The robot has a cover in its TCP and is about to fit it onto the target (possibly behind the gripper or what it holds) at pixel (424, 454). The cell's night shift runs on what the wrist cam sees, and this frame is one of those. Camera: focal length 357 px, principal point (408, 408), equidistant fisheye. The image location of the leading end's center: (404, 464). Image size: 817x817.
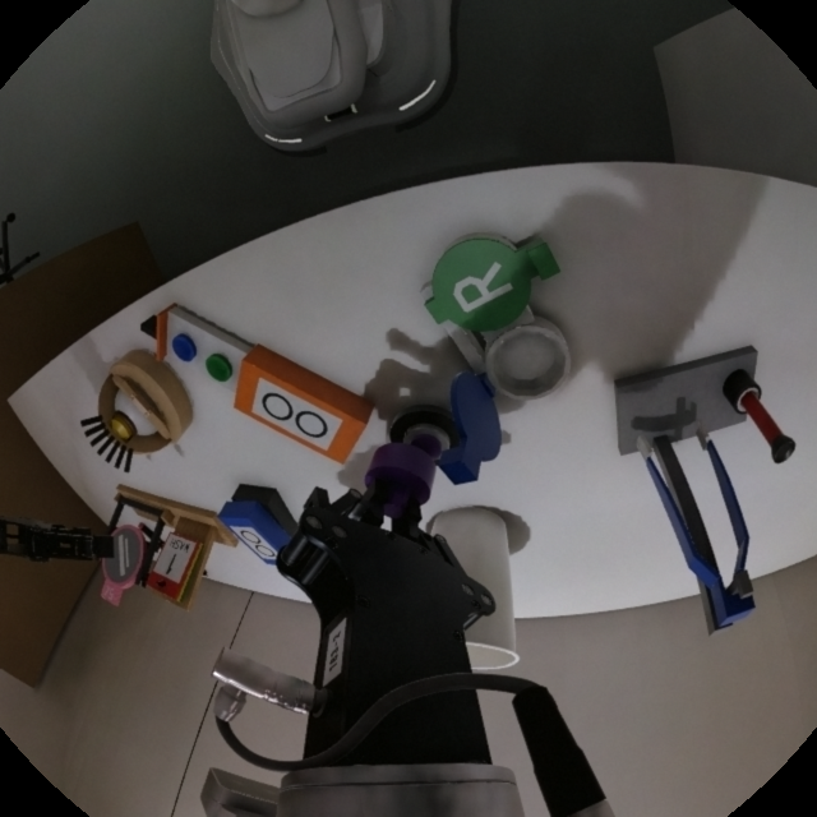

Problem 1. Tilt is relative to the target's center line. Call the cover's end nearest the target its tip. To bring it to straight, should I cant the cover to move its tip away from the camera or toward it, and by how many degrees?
Tip away from the camera, 3°
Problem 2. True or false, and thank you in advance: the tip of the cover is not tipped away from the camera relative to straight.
True
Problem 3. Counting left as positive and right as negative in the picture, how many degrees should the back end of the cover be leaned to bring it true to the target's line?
-3°
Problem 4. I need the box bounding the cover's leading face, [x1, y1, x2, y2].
[373, 442, 436, 484]
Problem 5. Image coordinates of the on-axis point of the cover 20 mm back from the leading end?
(396, 491)
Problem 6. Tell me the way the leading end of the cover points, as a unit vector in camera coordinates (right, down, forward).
[0.22, -0.64, 0.73]
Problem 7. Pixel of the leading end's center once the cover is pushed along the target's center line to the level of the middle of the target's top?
(407, 452)
